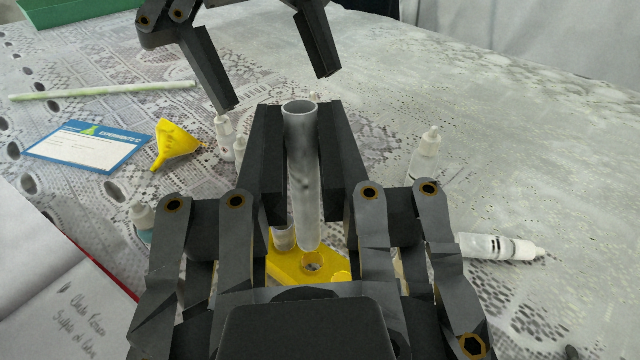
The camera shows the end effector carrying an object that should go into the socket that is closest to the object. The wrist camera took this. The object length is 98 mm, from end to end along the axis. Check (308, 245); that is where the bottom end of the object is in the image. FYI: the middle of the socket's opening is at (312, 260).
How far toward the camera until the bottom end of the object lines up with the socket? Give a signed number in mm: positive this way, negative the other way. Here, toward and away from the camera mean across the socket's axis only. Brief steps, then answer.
Lower end at (308, 245), socket at (312, 260)
Gap along the axis ≈ 28.2 mm
Pushed straight in, it lands at (310, 266)
Its miss has a component of 5.4 px toward the camera
Scale that way ≈ 1.24 px/mm
Offset = 5.4 / 1.24 = 4.4 mm
So: -4.4

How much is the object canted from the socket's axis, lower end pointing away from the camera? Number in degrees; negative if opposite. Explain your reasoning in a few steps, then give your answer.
If it were straight, the object would be seen about 32° from end-on
It's seen about 40° from end-on
Its top leans 40 - 32 = 8° away from the camera, so its lower end points toward the camera
So: -8
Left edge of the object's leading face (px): (298, 245)
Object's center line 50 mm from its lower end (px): (304, 186)
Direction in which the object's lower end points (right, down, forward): [0.02, 0.78, 0.62]
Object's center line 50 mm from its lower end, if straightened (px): (305, 194)
